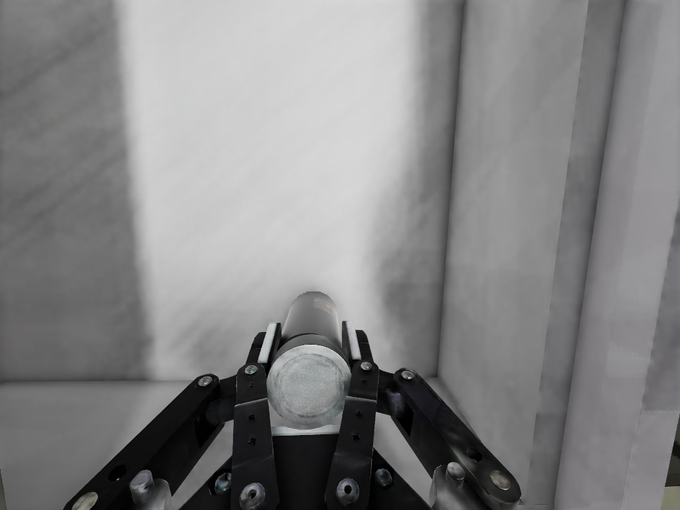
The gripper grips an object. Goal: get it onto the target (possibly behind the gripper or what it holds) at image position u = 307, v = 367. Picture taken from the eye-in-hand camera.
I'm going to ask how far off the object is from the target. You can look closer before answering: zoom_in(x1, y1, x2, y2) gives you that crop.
zoom_in(240, 310, 390, 460)
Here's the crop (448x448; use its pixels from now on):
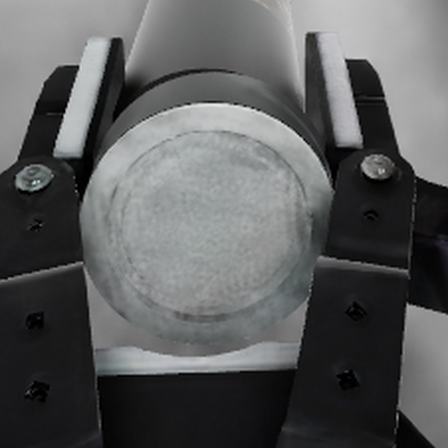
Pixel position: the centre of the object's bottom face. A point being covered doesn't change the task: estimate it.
x=212, y=184
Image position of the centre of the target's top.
x=203, y=170
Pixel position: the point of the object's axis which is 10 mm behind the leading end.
x=209, y=217
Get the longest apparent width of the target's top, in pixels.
217 px
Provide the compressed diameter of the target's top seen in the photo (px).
197 px
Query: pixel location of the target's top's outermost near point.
x=214, y=67
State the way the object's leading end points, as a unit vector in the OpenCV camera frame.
[-0.05, -0.12, 0.99]
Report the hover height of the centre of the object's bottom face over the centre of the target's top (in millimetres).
12.7 mm
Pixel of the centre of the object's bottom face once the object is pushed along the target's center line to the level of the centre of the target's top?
x=215, y=147
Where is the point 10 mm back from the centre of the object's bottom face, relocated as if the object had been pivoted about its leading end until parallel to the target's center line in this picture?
x=209, y=218
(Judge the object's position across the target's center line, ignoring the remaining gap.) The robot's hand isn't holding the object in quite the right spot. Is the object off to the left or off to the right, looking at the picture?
It's off to the right.
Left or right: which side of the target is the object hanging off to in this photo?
right
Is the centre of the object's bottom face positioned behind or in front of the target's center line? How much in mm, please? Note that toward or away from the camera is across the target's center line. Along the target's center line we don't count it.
in front, 4.8 mm
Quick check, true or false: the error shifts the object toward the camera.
True
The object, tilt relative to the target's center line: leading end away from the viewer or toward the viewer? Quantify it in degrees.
away, 1 deg
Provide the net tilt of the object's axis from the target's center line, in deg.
1 deg
